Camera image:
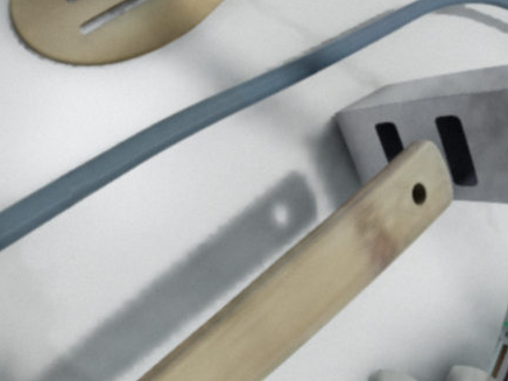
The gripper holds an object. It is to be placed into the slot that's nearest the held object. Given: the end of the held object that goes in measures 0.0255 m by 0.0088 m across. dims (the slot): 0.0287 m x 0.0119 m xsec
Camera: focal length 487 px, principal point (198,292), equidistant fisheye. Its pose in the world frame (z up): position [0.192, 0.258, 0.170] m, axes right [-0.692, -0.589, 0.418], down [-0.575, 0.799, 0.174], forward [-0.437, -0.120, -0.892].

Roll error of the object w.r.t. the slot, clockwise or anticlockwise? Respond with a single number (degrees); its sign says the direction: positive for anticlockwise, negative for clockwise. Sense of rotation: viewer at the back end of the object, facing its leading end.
+1.9
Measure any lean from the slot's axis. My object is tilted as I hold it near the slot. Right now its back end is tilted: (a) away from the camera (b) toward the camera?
a
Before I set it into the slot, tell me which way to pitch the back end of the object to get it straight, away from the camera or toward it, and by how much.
Toward the camera by 2.4°
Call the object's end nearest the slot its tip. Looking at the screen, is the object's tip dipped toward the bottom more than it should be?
No
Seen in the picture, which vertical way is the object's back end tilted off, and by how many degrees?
Down, 3.5°
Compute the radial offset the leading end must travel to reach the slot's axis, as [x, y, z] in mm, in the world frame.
[-0.8, 0.3, -1.3]
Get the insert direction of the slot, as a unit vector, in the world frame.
[-0.35, -0.94, 0.00]
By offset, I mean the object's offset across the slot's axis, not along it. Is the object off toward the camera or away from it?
toward
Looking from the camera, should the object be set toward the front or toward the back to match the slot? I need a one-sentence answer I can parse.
It should be set toward the back.
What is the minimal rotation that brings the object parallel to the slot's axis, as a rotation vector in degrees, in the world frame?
[0, 0, -4]
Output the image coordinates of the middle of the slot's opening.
(457,151)
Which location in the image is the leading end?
(438,165)
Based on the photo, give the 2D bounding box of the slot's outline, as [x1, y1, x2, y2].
[433, 114, 479, 186]
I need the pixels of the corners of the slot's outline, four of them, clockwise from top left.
(433,117), (458,114), (479,186), (454,185)
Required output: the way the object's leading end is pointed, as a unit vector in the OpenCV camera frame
[0.76, -0.61, 0.23]
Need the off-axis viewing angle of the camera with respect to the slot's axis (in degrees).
40.4°
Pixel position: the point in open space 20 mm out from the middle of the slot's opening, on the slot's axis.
(429,174)
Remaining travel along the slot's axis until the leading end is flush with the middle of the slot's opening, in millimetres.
14.8 mm
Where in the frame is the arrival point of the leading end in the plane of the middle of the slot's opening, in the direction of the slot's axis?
(459,149)
